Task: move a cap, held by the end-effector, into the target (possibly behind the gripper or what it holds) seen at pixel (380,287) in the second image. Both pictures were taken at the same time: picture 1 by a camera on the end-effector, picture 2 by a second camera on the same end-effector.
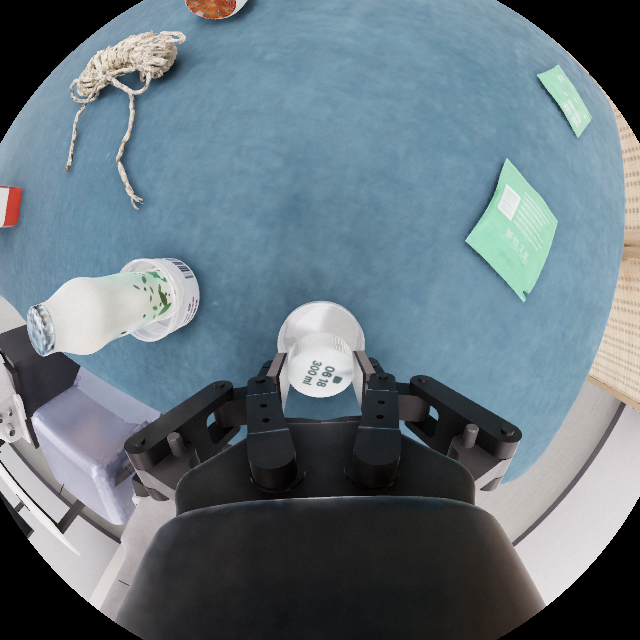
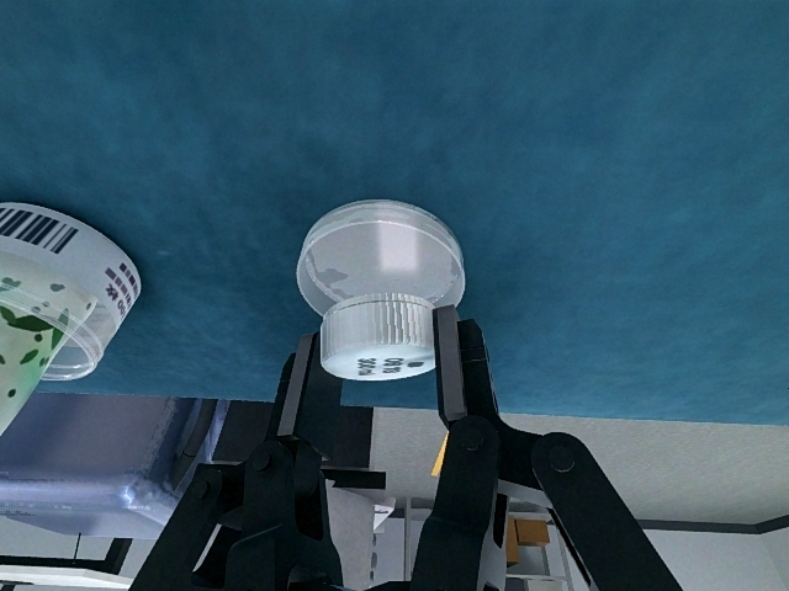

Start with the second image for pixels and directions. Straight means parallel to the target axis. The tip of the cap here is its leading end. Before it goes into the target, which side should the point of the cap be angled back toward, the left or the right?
It should be angled back toward the right.
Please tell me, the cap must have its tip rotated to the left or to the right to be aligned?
To the right.
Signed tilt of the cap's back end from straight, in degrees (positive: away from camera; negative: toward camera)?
+14.2°
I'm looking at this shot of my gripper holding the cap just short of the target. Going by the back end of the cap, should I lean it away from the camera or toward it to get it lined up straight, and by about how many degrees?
Toward the camera, 14.2°
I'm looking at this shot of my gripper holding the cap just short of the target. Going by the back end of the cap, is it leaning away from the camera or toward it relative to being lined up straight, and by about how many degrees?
Away from the camera, 14.2°
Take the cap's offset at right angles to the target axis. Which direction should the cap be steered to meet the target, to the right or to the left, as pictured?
It should be steered to the left.
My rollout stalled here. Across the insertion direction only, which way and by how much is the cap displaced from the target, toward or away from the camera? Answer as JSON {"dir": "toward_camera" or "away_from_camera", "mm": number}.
{"dir": "away_from_camera", "mm": 3.4}
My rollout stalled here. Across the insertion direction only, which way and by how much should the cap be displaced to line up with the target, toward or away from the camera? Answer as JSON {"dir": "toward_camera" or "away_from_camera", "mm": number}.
{"dir": "toward_camera", "mm": 3.4}
